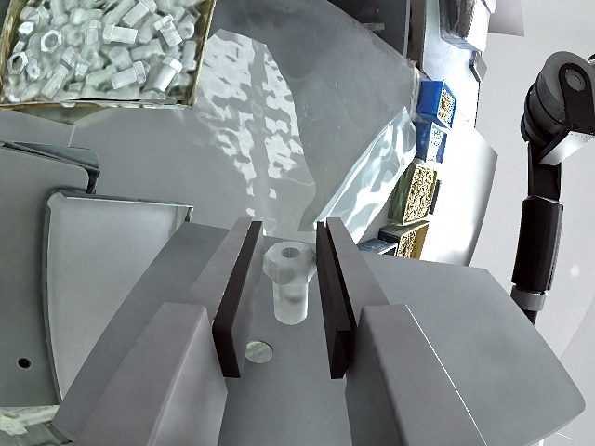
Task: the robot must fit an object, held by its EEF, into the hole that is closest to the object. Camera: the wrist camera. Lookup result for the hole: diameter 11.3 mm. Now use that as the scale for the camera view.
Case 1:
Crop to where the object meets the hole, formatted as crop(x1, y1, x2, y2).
crop(180, 210, 370, 400)
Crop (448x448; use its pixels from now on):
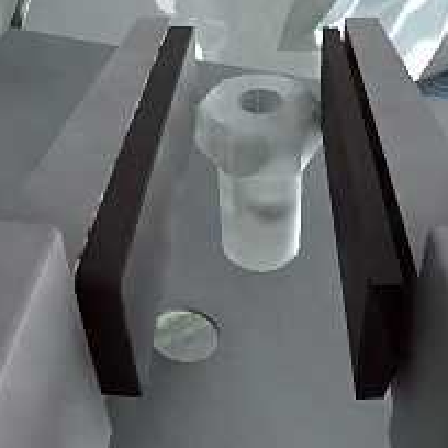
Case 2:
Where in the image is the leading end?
(260, 246)
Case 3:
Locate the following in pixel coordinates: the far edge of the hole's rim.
(190, 308)
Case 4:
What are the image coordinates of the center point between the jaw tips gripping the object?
(257, 69)
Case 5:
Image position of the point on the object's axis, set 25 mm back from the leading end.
(259, 100)
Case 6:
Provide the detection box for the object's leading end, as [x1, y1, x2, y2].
[222, 221, 298, 274]
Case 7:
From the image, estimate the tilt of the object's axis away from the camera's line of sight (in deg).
45.3°
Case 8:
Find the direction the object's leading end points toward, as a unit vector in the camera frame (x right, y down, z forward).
[-0.01, 0.90, 0.44]
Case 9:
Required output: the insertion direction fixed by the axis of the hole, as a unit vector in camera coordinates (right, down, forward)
[-0.19, 0.89, 0.42]
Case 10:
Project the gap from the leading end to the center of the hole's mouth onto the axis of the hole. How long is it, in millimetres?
20 mm
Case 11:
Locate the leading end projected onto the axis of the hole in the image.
(197, 249)
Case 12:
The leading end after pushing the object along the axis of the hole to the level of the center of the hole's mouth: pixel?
(239, 330)
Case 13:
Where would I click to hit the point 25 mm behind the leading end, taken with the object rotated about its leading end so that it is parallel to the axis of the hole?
(295, 103)
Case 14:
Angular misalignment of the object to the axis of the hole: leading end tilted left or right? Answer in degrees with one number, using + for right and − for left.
10.1
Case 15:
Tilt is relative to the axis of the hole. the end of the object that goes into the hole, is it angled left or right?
right
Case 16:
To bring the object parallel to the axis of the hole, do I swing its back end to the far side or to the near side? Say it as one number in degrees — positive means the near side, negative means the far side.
-1.2
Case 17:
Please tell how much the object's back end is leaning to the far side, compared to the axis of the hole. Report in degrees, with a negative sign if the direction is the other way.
-1.2
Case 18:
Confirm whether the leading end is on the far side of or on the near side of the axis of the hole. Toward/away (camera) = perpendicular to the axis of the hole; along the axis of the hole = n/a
Far side
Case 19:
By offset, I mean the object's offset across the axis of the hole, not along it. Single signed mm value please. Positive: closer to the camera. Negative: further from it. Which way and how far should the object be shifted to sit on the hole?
3
